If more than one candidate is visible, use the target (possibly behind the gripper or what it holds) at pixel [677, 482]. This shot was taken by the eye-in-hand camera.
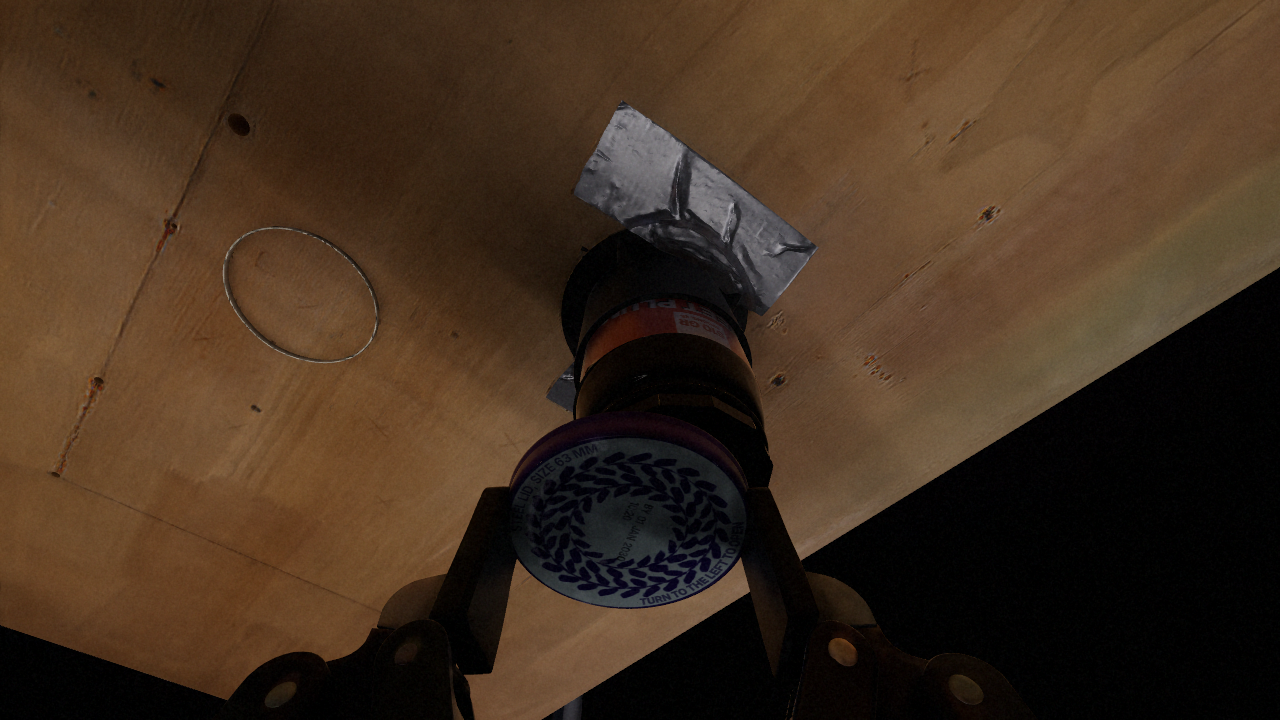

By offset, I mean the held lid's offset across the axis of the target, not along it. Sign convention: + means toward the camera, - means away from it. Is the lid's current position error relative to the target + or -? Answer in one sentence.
The error is +.

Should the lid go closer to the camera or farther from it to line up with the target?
Farther

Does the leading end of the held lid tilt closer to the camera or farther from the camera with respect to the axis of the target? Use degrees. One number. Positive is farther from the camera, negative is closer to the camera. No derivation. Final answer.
1

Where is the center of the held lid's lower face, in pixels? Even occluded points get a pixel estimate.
(628,509)

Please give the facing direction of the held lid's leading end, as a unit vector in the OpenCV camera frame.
[-0.01, -0.46, 0.89]

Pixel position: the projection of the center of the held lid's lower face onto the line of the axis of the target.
(682,517)

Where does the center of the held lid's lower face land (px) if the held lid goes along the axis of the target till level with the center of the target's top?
(629,474)
